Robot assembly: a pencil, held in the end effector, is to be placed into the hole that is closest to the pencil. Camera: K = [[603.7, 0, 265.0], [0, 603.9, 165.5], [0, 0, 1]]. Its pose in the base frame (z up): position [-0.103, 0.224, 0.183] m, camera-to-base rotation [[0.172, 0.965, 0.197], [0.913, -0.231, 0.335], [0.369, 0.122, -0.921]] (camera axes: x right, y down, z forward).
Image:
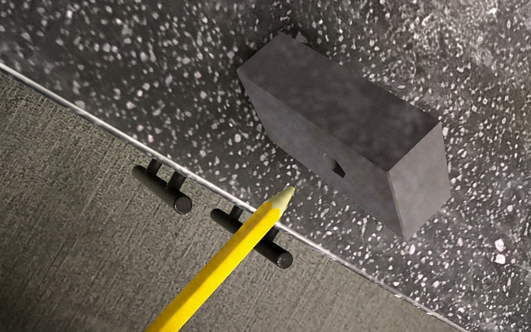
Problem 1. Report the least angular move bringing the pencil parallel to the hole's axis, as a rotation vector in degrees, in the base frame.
[9, 5, 0]
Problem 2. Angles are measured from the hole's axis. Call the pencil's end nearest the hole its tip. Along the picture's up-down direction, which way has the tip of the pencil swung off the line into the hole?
Upward
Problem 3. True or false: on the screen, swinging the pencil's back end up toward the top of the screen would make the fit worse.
False
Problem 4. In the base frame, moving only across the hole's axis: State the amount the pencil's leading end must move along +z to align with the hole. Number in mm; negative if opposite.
1
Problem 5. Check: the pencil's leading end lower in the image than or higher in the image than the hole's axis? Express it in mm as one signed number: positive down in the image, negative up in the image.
-4
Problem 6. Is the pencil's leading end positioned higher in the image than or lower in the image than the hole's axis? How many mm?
higher, 4 mm
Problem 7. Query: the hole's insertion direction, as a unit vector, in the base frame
[-0.47, 0.88, 0.00]
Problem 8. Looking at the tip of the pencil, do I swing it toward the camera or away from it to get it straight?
Toward
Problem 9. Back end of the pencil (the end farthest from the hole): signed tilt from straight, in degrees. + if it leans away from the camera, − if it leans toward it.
-10°
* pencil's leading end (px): x=293, y=186
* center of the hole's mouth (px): x=334, y=165
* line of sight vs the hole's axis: 73°
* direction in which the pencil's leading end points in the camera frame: [0.64, -0.67, 0.37]
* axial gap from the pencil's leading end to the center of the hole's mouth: 15 mm
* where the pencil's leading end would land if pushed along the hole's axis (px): x=326, y=156
